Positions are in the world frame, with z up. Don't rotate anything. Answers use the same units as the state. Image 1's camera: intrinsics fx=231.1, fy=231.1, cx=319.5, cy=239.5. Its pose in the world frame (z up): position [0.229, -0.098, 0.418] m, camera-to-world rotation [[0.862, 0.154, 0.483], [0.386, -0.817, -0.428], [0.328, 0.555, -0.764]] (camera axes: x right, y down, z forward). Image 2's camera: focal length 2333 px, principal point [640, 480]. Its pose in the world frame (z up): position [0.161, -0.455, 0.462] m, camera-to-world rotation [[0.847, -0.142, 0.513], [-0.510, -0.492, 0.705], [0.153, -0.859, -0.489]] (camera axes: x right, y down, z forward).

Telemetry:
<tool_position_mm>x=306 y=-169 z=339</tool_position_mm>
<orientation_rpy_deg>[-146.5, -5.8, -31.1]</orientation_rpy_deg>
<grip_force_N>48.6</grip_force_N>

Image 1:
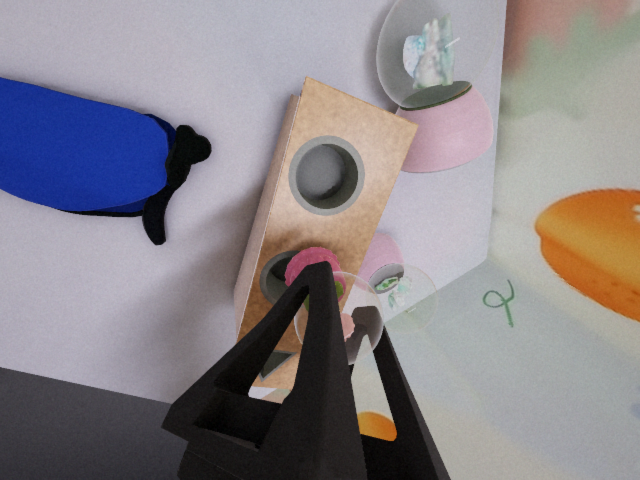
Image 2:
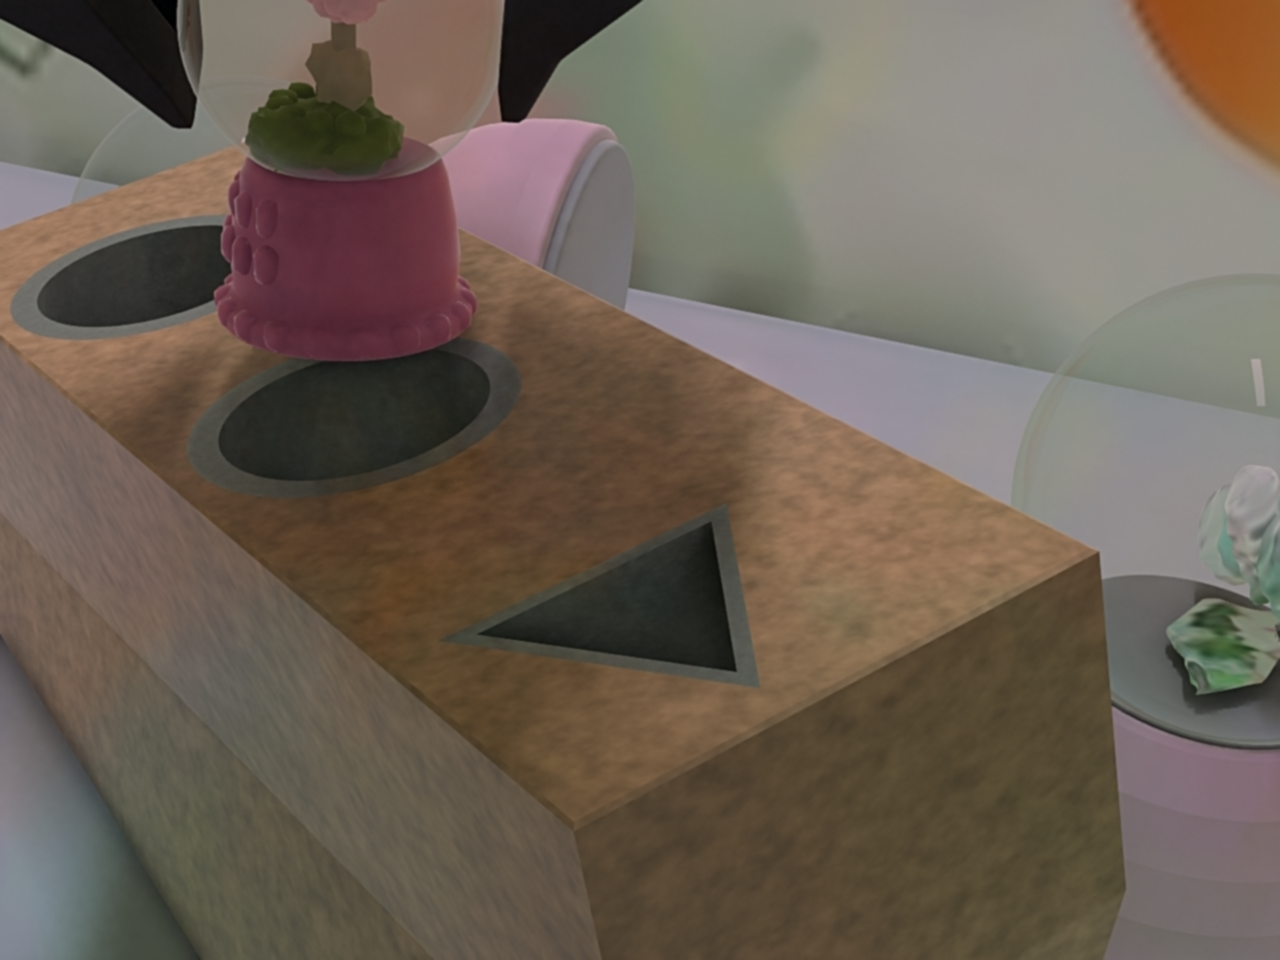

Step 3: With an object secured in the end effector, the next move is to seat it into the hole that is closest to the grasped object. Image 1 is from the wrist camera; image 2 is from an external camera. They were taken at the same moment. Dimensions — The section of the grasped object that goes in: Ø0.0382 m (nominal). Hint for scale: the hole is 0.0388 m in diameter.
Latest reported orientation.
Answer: [-146.5, -5.8, -31.1]
